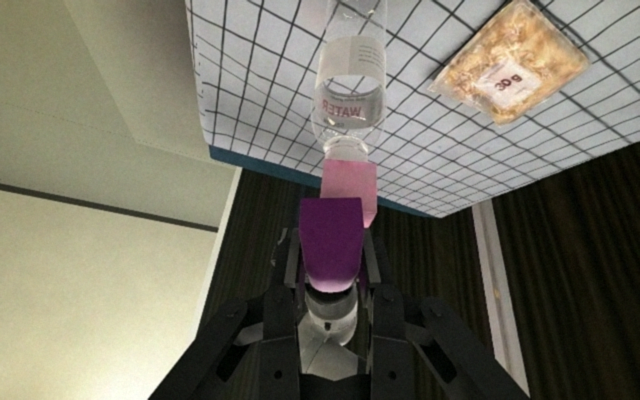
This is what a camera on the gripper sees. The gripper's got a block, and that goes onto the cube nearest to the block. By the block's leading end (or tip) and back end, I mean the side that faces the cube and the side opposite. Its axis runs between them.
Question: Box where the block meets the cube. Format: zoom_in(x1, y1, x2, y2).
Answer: zoom_in(230, 150, 410, 330)
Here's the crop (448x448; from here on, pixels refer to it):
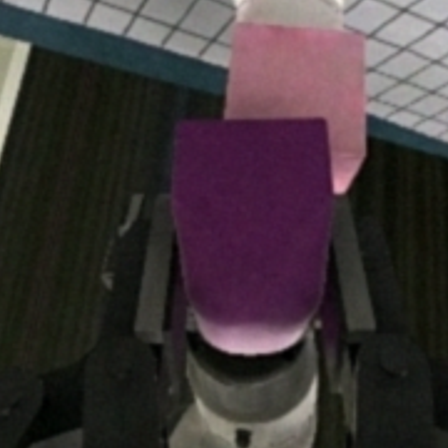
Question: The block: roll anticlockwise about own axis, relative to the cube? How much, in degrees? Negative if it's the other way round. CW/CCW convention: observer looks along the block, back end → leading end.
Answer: +1
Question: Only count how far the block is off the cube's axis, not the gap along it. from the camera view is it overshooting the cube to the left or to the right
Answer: to the left
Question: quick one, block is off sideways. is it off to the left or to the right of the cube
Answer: to the left
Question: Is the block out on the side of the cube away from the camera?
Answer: No
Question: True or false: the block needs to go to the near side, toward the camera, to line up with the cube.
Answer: False
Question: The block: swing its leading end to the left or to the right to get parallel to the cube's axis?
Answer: right
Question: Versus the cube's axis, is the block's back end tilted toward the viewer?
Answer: yes
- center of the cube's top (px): (286, 177)
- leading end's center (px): (251, 179)
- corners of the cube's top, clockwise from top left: (219, 144), (366, 158), (341, 203), (222, 191)
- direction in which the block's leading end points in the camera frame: [0.00, -0.88, 0.48]
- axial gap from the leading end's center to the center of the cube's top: 4.2 mm
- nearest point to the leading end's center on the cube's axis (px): (285, 192)
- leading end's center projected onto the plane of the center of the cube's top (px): (253, 163)
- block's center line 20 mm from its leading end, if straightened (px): (243, 261)
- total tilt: 8 degrees
